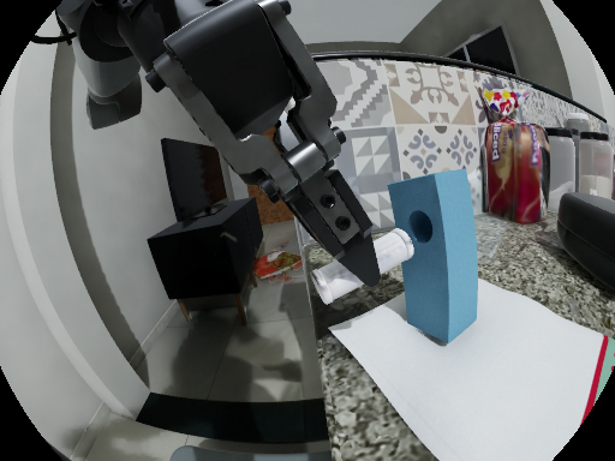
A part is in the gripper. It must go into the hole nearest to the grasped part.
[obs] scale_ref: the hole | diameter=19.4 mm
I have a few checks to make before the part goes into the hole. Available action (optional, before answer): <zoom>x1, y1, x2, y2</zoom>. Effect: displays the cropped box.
<zoom>280, 120, 460, 300</zoom>
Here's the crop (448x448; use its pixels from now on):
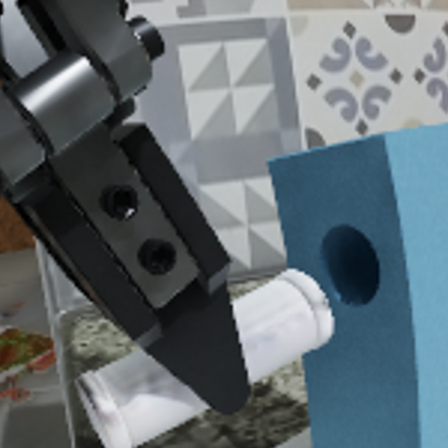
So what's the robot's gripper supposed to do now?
Swing the part's rear end 8° toward the top of the picture and 10° nearer to the camera, pivoting on its leading end. Move the part 5.2 mm toward the top of the picture and 3.5 mm nearer to the camera. Then slide it straight in.
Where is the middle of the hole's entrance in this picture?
(348, 266)
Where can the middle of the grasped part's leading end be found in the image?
(307, 306)
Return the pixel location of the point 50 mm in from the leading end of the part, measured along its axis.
(108, 412)
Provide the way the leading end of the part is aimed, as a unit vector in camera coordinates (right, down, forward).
[0.90, -0.41, 0.16]
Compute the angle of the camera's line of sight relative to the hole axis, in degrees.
45°
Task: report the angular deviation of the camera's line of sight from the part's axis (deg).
61°
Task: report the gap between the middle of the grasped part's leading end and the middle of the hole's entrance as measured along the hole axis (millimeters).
13.0 mm
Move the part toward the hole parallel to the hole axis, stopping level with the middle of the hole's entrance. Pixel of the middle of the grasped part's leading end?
(346, 291)
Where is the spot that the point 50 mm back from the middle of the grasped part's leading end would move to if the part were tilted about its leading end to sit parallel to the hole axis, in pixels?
(104, 378)
